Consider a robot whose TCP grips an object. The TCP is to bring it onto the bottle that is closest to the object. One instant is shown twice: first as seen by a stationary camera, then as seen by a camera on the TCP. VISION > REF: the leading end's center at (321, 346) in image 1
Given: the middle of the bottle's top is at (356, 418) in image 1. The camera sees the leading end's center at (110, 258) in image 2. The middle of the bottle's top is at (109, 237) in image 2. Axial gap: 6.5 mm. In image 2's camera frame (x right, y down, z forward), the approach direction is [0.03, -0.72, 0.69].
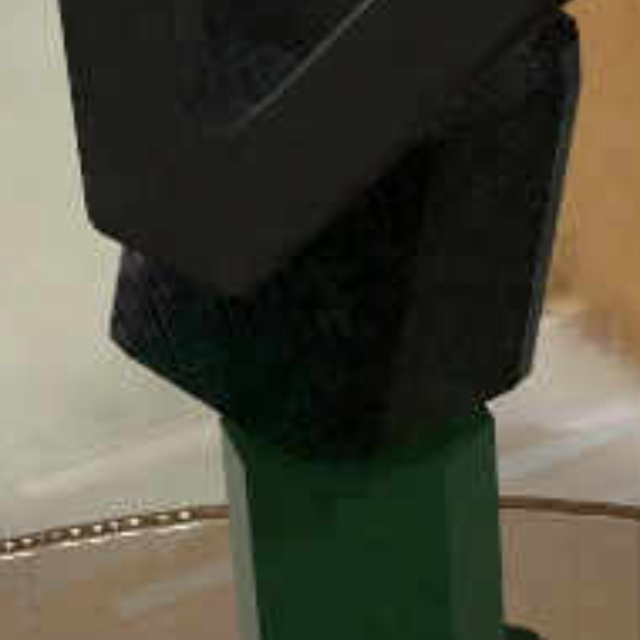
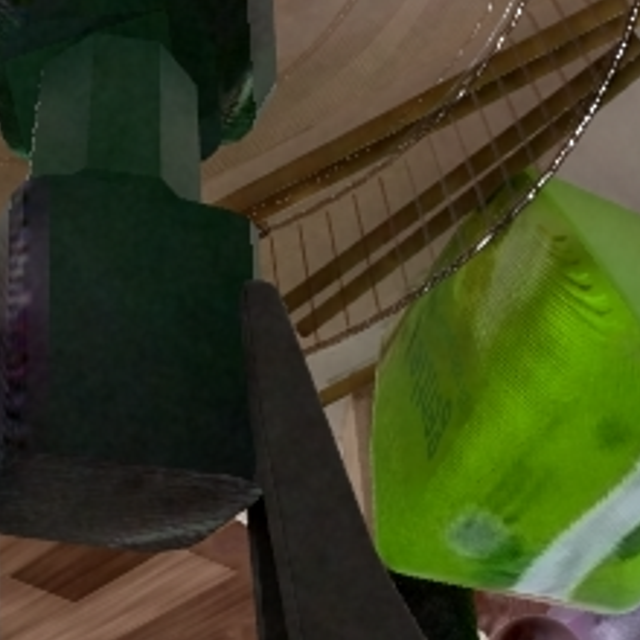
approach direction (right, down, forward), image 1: [0.06, 0.86, 0.50]
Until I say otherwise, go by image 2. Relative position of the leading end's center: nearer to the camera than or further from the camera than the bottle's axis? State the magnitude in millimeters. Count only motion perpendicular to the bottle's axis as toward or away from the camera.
nearer, 2.9 mm
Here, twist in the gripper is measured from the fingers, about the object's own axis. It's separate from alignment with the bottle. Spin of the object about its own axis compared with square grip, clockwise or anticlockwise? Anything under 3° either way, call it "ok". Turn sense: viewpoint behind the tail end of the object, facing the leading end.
clockwise
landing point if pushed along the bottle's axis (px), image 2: (112, 221)
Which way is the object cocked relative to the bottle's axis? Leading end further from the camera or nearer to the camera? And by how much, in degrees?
nearer, 12.4°
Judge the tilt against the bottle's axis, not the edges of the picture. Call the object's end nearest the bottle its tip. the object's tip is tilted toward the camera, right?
yes
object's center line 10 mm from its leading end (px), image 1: (338, 245)
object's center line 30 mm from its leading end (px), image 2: (110, 490)
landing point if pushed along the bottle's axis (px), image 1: (326, 412)
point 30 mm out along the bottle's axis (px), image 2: (102, 428)
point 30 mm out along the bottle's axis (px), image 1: (332, 99)
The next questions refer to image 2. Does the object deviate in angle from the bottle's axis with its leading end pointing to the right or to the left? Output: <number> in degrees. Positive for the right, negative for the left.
-1.8
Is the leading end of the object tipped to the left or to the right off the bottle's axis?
left
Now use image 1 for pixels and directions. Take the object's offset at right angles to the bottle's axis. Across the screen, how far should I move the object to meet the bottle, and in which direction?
2.5 mm to the right
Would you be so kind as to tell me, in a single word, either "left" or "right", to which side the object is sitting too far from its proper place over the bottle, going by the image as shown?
left
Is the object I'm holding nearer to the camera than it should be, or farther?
It's farther than it should be.
